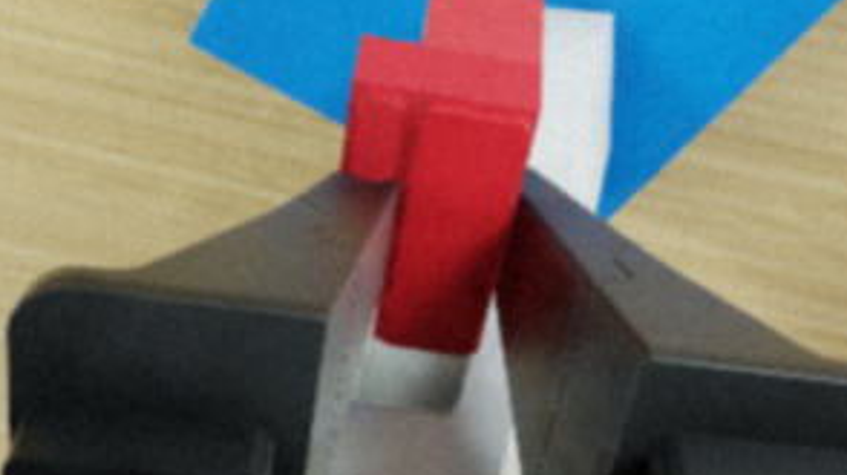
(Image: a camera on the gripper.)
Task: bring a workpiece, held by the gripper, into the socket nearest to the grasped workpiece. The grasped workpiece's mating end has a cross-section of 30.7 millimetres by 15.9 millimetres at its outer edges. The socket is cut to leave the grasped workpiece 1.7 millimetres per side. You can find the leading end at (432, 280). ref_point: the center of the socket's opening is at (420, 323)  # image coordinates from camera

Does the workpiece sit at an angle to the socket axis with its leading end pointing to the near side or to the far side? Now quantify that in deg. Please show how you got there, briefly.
If it were straight, the workpiece would be seen about 44° from end-on
It's seen about 43° from end-on
Its rear end leans 44 - 43 = 1° to the near side, so its leading end points to the far side
Final answer: far side, 1°
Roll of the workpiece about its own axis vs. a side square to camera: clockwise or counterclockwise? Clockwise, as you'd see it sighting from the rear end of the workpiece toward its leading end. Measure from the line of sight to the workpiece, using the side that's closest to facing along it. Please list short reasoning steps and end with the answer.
Across its leading end, its midline runs from (381, 273) to (482, 288)
Square to the camera, that would run from (382, 270) to (481, 291)
So it's rolled about 4° counterclockwise
Final answer: counterclockwise
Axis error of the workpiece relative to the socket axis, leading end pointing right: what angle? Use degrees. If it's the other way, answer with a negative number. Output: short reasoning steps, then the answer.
Leading end at (432, 280)
30 mm back along its center line: (463, 137)
If it were straight, that would be at (418, 134)
The difference has a component of 43.7 px right
At about 7.08 px/mm, that's 43.7 / 7.08 = 6.2 mm
Its rear end leans asin(6.2 / 30) = 12° that way, so its leading end points left
Final answer: -12
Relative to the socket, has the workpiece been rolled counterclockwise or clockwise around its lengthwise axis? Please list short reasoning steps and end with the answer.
Across its leading end, its midline runs from (381, 273) to (482, 288)
Matched to the socket, that would run from (383, 267) to (481, 294)
So it's rolled about 9° counterclockwise
Final answer: counterclockwise
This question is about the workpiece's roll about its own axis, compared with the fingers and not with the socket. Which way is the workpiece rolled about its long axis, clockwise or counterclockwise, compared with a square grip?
clockwise
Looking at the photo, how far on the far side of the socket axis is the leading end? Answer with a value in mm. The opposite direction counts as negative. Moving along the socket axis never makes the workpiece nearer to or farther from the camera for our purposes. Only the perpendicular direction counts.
-0.8
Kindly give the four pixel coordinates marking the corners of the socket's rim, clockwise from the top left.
(391, 243), (499, 256), (454, 415), (332, 397)
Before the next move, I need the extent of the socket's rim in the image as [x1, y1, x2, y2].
[332, 243, 499, 415]
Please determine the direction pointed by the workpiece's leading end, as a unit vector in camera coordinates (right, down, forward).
[-0.19, 0.74, 0.64]
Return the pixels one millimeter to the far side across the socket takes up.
4.6
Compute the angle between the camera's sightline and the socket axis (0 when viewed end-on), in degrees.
42°
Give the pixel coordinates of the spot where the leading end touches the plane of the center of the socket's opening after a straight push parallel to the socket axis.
(436, 325)
